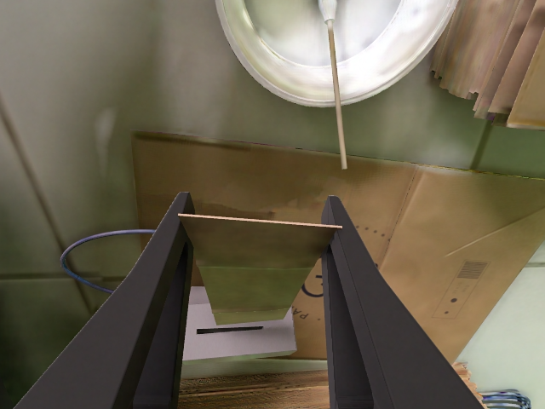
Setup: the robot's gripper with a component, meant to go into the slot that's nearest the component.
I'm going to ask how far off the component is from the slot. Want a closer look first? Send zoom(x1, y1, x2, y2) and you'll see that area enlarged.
zoom(160, 190, 350, 380)
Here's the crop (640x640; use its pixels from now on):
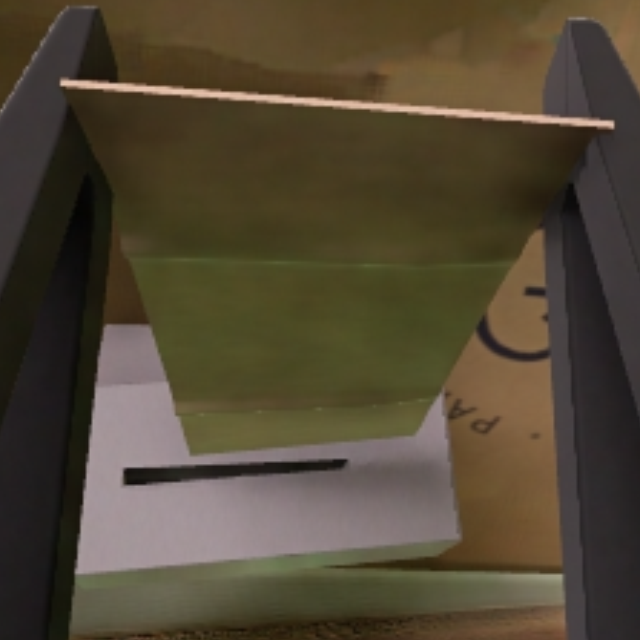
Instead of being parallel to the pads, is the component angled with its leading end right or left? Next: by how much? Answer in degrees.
1° left
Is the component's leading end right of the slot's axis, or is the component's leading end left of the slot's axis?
right
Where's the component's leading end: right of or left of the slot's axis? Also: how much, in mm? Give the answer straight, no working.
12.6 mm right
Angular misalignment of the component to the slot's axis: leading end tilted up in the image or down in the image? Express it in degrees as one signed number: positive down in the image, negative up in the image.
-1
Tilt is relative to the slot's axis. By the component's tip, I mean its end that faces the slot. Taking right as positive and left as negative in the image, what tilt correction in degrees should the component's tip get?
-4°
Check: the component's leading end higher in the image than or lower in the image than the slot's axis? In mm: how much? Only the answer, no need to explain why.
2.0 mm higher
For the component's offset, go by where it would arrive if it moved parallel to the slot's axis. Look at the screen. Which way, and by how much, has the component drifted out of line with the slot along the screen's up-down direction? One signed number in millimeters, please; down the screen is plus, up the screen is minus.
-2.0 mm
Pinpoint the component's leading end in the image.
(304, 444)
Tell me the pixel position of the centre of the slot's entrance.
(237, 468)
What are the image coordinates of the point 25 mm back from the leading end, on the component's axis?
(306, 419)
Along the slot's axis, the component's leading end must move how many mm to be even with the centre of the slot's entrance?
Unclear when looking along the axis: about 0 to 21 mm. A side view would settle it.
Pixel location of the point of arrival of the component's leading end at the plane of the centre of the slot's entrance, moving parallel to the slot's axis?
(297, 459)
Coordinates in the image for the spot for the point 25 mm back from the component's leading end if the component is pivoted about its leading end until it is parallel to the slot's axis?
(315, 417)
